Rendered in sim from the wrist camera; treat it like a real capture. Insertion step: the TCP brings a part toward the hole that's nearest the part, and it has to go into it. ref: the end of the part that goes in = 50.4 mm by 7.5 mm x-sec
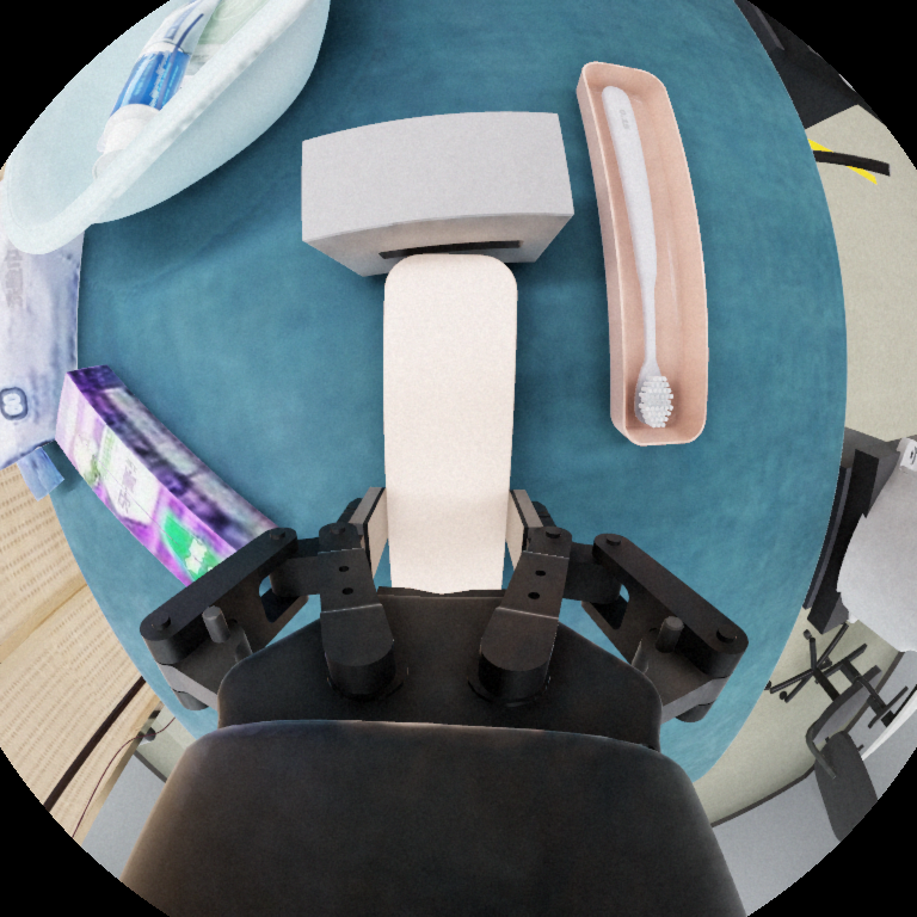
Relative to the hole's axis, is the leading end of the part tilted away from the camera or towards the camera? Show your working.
If it were straight, the part would be seen about 76° from end-on
It's seen about 74° from end-on
Its rear end leans 76 - 74 = 2° towards the camera, so its leading end points away from the camera
So: away
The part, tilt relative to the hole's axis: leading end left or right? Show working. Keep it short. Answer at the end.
Leading end at (451, 255)
50 mm back along its center line: (449, 381)
If it were straight, that would be at (461, 381)
The difference has a component of 12.1 px left
At about 2.58 px/mm, that's 12.1 / 2.58 = 4.7 mm
Its rear end leans asin(4.7 / 50) = 5° that way, so its leading end points right
So: right
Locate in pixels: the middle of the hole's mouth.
(451, 247)
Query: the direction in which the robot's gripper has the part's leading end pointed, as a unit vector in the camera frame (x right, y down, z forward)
[0.02, -0.96, -0.26]
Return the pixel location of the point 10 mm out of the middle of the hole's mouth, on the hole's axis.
(453, 272)
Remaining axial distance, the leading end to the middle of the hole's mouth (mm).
2.5 mm
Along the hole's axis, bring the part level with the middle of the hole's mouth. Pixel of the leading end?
(450, 249)
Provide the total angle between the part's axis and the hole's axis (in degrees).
6
